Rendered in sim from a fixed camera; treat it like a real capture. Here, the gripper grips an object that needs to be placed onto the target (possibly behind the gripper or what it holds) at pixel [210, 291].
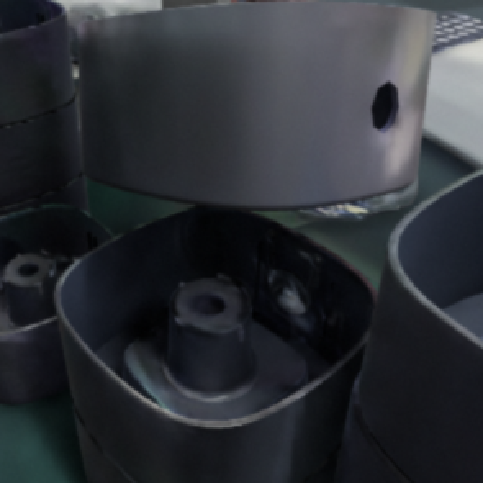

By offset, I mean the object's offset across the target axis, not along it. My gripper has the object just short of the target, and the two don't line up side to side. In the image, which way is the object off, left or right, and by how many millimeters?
Right, 7.1 mm
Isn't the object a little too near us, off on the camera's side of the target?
No
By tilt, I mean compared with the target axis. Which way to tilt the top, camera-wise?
Toward the camera.
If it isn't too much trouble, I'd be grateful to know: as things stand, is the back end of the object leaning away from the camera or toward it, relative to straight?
Away
